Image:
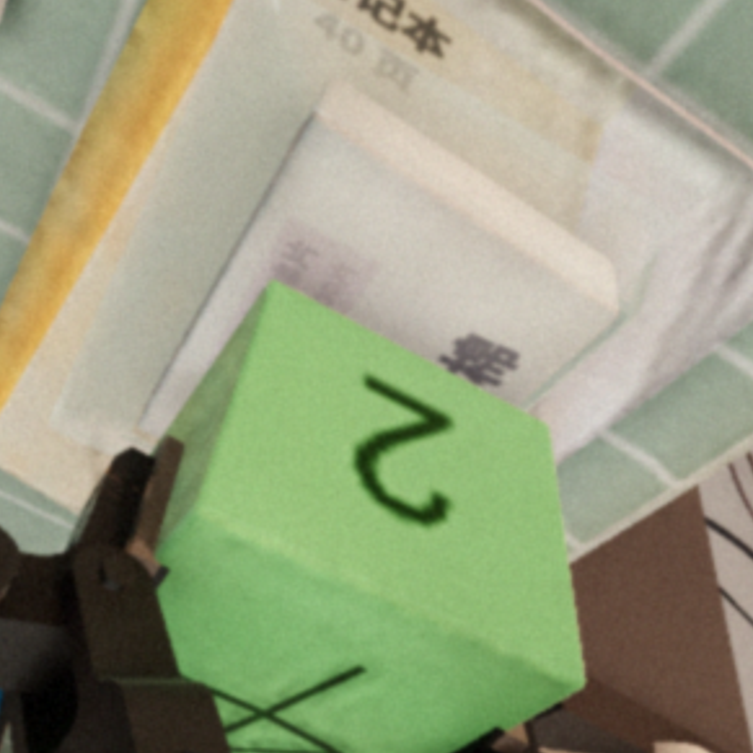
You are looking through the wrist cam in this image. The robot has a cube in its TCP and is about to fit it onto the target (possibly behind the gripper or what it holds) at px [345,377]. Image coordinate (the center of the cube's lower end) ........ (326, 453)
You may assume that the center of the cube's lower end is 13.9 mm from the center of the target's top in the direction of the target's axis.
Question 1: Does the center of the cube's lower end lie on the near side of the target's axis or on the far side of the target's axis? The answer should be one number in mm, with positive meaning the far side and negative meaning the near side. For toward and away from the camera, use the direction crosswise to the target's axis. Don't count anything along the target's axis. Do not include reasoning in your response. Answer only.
11.8
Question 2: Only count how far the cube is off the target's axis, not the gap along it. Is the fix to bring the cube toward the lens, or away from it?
Toward the lens, 11.8 mm.
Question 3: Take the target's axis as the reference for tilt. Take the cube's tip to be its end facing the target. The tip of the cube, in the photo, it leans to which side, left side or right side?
left
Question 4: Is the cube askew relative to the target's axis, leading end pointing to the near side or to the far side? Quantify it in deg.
far side, 5.0°
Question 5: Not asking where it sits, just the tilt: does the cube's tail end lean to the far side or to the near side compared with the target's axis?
near side
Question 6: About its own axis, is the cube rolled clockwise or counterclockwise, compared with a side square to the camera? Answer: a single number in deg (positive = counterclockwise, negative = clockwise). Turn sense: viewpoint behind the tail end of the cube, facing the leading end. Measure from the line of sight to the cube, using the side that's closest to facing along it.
-24.8
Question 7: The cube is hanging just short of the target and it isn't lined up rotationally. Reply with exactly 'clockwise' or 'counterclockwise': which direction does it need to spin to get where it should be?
counterclockwise
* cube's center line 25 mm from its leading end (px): (312, 533)
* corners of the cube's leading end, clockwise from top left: (280, 261), (550, 425), (359, 591), (133, 477)
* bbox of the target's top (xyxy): [116, 85, 657, 555]
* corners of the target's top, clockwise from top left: (305, 85), (657, 300), (369, 555), (116, 434)
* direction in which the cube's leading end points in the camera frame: [0.13, -0.63, 0.77]
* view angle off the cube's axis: 42.9°
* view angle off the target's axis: 42.4°
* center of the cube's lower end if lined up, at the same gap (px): (336, 418)
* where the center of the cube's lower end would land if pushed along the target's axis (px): (336, 411)
